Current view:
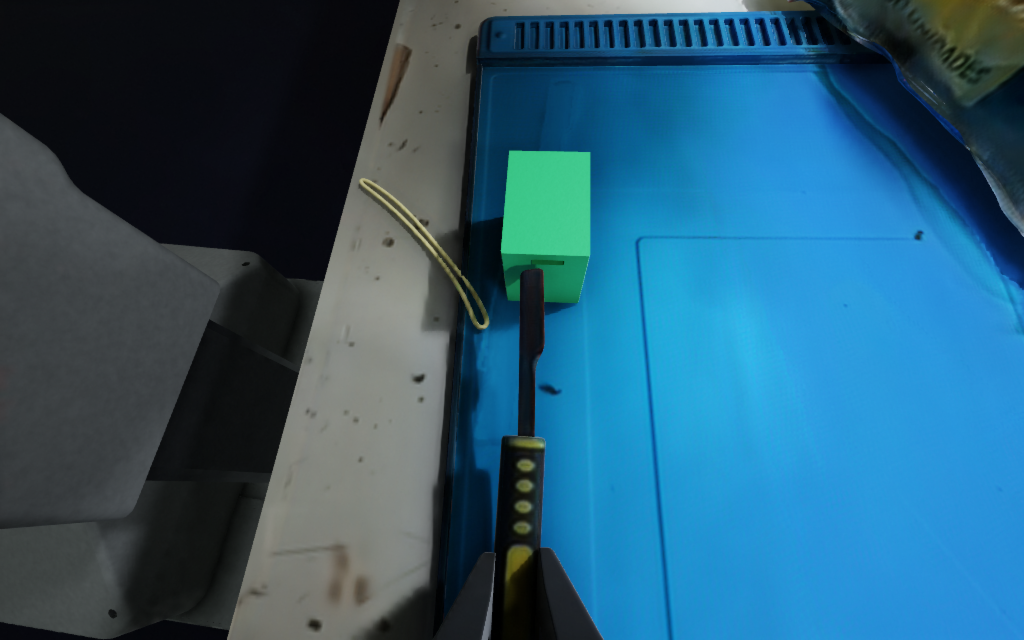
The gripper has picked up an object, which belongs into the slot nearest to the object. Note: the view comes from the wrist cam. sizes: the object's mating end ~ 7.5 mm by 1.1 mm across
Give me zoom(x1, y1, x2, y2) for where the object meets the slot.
zoom(460, 240, 600, 380)
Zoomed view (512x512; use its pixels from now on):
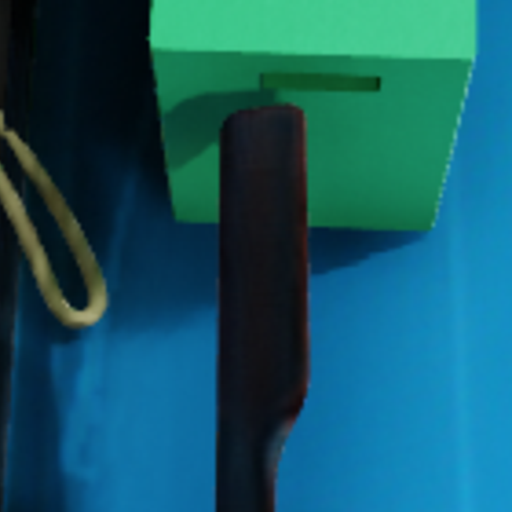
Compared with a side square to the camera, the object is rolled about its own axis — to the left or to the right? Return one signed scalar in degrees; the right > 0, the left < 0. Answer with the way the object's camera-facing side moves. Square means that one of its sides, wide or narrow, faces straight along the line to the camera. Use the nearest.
1
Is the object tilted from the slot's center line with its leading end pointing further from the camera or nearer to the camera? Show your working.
Leading end at (266, 103)
20 mm back along its center line: (252, 367)
If it were straight, that would be at (252, 357)
The difference has a component of 12.9 px further from the camera
At about 4.51 px/mm, that's 12.9 / 4.51 = 2.9 mm
Its rear end leans asin(2.9 / 20) = 8° that way, so its leading end points nearer to the camera
So: Nearer
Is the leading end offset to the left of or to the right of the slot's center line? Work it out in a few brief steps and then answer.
Leading end at (266, 103), slot at (319, 81)
Gap along the axis ≈ 2.3 mm
Pushed straight in, it lands at (267, 76)
Its miss has a component of 52.0 px to the left
Scale that way ≈ 13.34 px/mm
Offset = 52.0 / 13.34 = 3.9 mm
So: Left
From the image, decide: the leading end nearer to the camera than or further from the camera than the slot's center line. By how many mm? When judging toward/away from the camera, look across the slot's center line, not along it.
0.5 mm nearer
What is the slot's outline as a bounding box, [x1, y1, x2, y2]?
[258, 71, 381, 92]
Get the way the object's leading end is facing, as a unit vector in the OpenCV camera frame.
[0.06, -0.97, 0.22]
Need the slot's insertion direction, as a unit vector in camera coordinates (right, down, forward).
[0.06, -0.93, 0.36]
